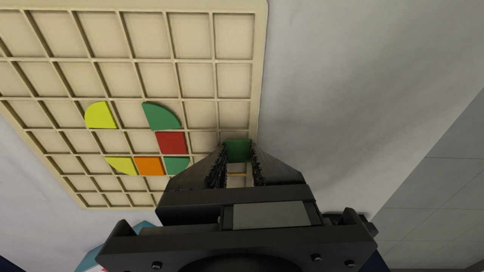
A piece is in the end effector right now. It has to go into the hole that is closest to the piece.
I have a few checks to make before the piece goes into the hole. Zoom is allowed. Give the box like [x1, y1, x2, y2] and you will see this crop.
[180, 100, 280, 200]
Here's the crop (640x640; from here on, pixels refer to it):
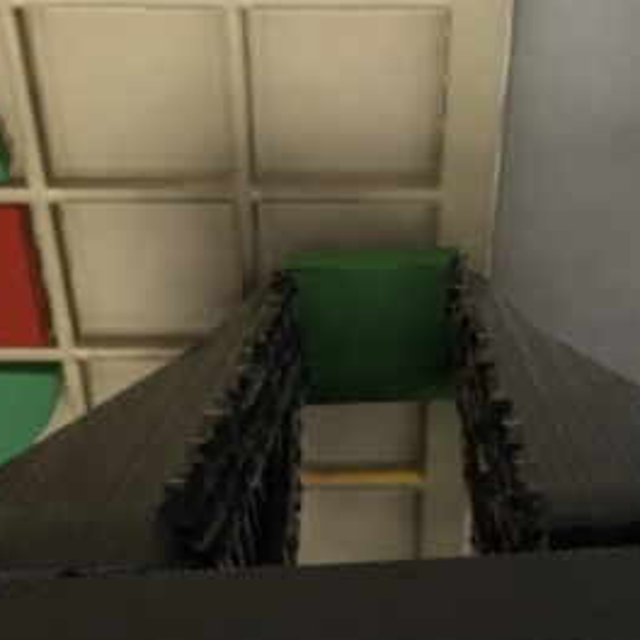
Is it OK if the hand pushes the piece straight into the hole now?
Not yet. Twist the piece 2 deg clockwise, as seen from its tail end. Move the piece 4.7 mm left and 4.9 mm to the near side. Then guide it straight in.
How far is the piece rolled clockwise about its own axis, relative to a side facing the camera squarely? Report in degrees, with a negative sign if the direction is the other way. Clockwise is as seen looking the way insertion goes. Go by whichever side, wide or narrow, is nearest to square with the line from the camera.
-1
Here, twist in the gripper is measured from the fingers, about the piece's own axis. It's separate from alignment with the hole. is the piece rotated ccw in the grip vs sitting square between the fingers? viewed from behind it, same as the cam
no
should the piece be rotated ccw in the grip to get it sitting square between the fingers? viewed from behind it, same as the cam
yes
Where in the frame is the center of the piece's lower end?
(376, 319)
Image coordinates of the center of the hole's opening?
(347, 279)
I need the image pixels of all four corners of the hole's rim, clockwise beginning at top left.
(251, 201), (441, 203), (433, 350), (261, 349)
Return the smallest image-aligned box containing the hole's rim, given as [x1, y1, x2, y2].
[251, 201, 441, 350]
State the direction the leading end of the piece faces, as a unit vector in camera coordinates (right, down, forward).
[-0.02, -0.53, 0.85]
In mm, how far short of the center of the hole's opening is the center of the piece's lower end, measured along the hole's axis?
3.3 mm
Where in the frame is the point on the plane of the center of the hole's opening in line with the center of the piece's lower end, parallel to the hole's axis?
(376, 306)
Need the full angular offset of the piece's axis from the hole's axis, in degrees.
1 deg
